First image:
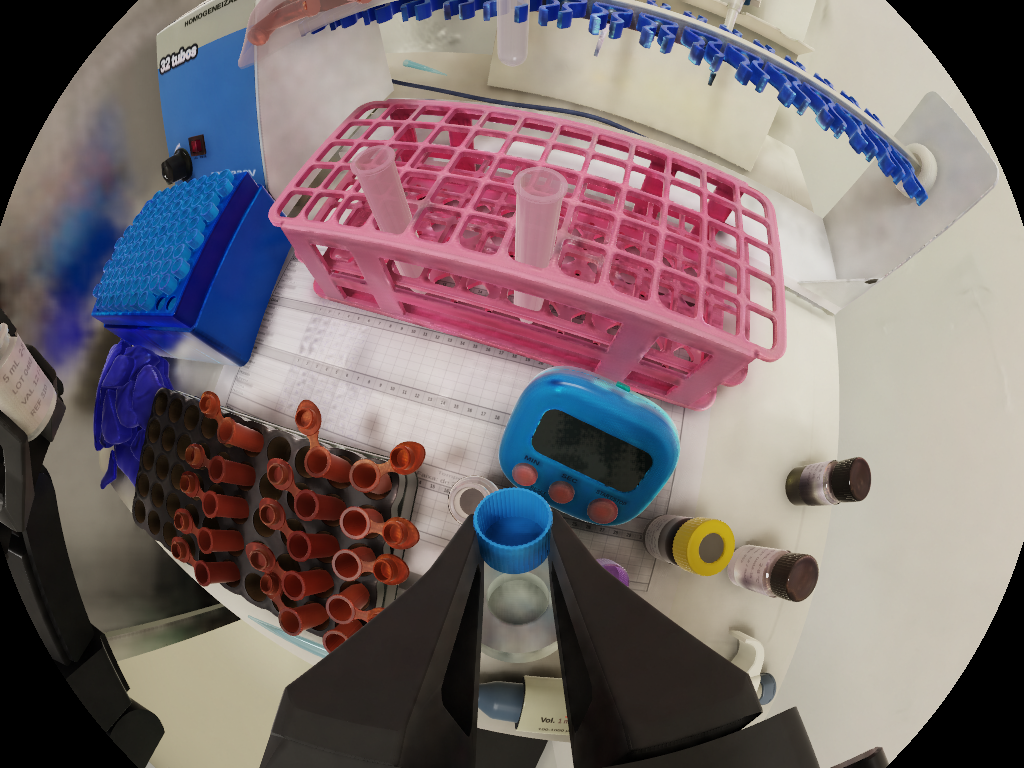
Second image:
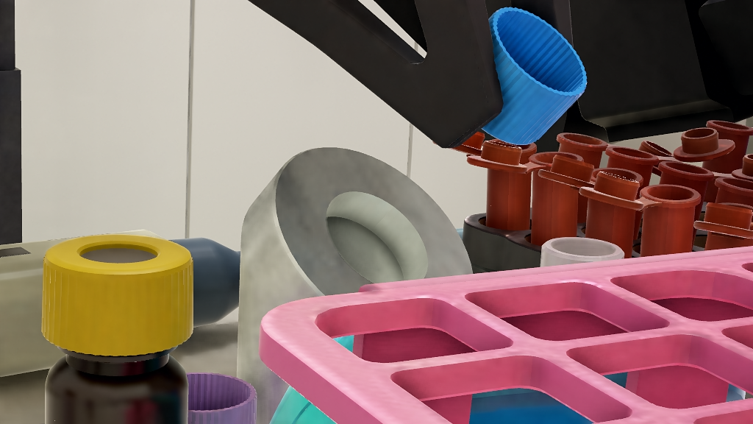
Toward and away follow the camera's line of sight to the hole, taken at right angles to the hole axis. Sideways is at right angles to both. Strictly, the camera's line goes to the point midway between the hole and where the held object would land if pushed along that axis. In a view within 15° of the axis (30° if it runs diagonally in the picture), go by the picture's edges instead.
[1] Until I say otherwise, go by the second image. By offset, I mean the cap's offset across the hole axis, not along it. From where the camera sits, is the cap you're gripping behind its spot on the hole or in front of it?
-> Behind
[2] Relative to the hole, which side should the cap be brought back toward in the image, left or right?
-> Right
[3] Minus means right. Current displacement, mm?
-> 1.5 mm
